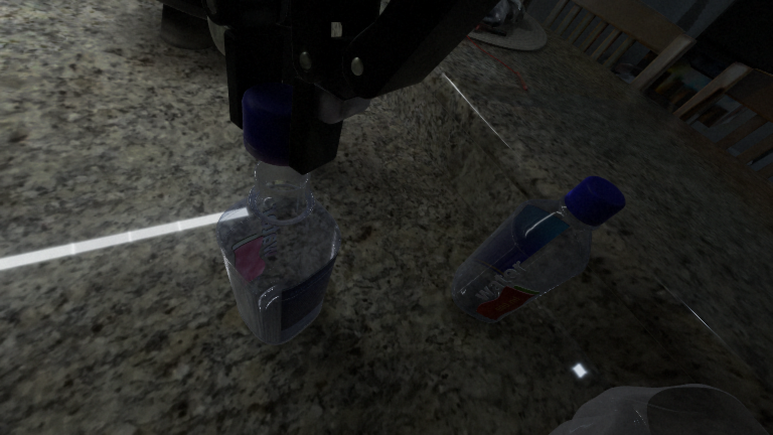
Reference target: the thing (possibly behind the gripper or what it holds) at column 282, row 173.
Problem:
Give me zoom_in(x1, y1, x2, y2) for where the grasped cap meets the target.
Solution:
zoom_in(180, 40, 330, 190)
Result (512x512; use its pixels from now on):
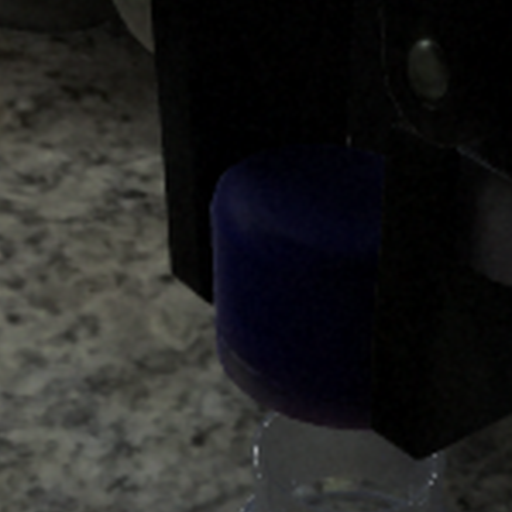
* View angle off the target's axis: 44°
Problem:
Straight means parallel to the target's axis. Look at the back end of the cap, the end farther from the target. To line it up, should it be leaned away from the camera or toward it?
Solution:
Toward it
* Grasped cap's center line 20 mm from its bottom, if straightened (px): (349, 219)
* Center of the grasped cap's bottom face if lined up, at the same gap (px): (351, 378)
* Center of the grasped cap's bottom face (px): (348, 356)
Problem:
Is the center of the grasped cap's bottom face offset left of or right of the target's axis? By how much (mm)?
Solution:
Left, 0.3 mm
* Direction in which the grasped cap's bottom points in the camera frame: [-0.28, 0.67, 0.69]
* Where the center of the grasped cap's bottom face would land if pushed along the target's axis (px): (348, 430)
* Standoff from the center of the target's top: 13.3 mm
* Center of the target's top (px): (350, 453)
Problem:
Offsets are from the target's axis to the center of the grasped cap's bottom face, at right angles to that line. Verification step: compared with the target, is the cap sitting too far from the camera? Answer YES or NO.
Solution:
YES
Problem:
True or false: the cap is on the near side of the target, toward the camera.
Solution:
False
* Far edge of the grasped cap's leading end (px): (348, 290)
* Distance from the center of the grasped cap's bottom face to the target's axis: 4.3 mm
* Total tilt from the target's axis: 6°
